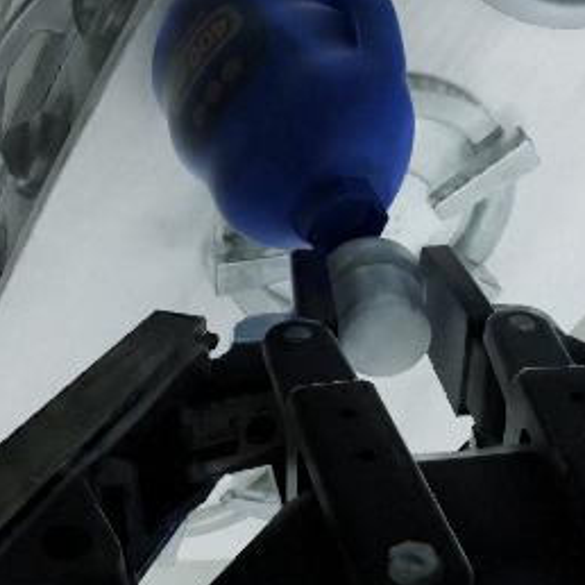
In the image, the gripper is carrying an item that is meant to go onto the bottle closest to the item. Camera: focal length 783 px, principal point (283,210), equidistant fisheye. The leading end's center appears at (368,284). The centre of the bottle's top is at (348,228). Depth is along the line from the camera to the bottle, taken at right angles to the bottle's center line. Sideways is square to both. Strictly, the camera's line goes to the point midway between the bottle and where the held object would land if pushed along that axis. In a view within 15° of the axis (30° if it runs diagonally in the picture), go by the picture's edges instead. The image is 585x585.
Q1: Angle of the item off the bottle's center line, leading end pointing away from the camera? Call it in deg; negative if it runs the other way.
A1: 18
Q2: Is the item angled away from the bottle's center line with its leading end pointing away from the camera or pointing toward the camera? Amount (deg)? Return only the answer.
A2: Away, 18 degrees
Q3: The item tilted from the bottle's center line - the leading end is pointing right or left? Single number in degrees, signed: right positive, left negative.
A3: 5
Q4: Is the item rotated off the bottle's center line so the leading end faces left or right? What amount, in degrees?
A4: Right, 5 degrees
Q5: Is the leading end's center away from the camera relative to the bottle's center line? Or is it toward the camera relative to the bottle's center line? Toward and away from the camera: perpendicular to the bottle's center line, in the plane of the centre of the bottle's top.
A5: Away
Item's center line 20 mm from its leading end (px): (383,331)
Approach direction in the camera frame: [-0.28, -0.59, 0.76]
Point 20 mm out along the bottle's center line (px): (382,287)
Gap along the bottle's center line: 7 mm
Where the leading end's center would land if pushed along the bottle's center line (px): (357,264)
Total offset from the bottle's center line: 12 mm
